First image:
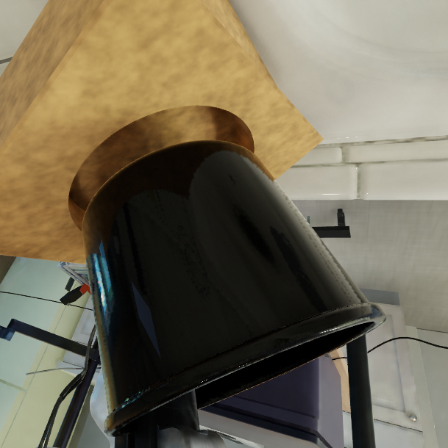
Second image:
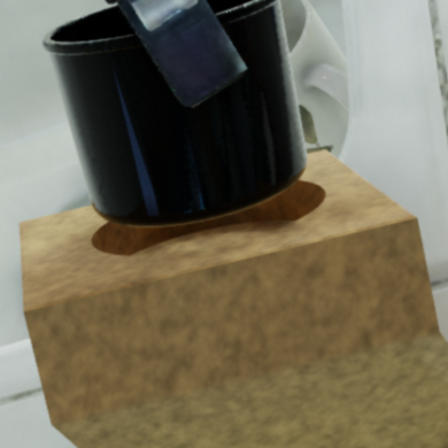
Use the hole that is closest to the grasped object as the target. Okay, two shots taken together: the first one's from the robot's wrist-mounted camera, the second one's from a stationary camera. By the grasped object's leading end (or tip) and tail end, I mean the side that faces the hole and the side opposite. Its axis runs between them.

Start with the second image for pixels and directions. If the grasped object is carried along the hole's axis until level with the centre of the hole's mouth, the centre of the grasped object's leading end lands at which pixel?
(206, 215)
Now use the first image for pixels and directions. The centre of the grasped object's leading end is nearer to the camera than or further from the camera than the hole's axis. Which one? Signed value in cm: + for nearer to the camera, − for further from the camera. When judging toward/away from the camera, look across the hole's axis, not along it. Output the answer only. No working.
0.00
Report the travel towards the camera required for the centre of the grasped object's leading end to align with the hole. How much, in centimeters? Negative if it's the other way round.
0.00
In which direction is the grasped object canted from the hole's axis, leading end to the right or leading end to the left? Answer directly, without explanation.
Right
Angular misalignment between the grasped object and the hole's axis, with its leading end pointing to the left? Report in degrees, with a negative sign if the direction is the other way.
-2.8
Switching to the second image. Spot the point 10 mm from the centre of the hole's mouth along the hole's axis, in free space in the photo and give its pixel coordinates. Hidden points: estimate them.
(200, 185)
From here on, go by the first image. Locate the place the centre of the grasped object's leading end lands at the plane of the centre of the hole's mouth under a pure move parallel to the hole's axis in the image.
(166, 188)
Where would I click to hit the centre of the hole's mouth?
(167, 187)
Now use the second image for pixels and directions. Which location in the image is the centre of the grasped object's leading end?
(201, 192)
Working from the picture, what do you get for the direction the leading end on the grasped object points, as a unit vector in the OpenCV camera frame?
[0.23, 0.95, 0.21]
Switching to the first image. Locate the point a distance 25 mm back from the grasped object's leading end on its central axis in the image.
(198, 261)
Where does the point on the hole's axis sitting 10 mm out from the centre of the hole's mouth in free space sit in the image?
(177, 206)
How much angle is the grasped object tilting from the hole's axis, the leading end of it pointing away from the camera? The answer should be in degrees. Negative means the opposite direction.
-0.8
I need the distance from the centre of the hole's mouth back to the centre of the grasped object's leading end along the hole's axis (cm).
0.80
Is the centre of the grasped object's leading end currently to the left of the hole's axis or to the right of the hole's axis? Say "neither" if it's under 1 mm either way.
neither
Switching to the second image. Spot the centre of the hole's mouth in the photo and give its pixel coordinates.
(207, 215)
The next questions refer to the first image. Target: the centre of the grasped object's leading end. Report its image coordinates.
(173, 203)
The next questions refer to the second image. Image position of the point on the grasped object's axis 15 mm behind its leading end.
(191, 148)
